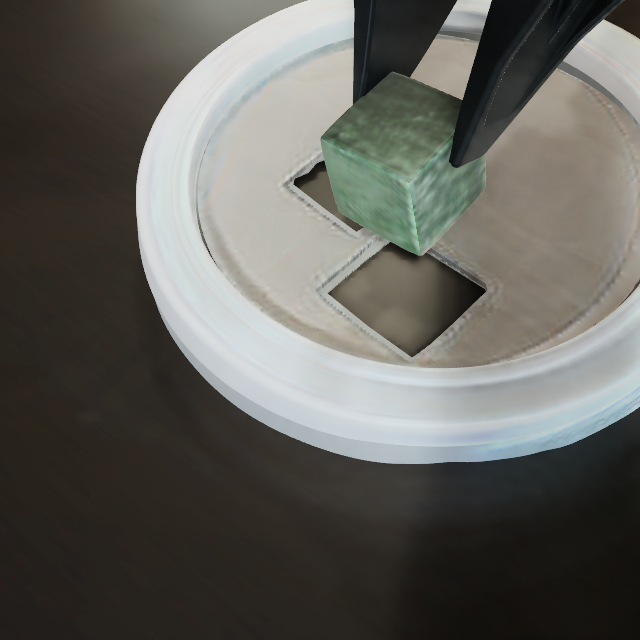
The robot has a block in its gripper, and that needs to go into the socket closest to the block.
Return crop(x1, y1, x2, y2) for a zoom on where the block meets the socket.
crop(210, 80, 570, 440)
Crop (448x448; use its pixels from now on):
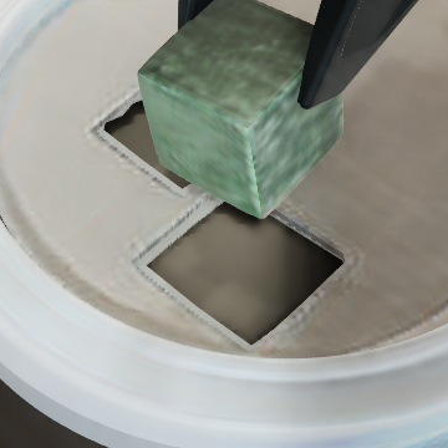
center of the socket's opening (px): [238, 260]
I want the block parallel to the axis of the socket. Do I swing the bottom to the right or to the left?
left
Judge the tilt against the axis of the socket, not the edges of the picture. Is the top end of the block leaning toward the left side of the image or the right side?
Left side
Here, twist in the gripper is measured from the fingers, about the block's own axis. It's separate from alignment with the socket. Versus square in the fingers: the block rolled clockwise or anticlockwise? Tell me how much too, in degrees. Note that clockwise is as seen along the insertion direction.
1 degree anticlockwise
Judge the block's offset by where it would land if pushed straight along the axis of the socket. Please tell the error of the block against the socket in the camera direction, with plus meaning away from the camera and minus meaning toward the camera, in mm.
+13.7 mm
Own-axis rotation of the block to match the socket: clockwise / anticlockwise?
clockwise
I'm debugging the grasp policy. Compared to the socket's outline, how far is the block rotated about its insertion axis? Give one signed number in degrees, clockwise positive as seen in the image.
-2°
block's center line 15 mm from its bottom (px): [243, 103]
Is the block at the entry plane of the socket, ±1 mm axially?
no
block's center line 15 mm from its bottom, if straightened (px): [253, 102]
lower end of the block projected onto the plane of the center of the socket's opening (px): [248, 214]
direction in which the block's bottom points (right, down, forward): [0.19, 0.56, 0.81]
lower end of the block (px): [251, 150]
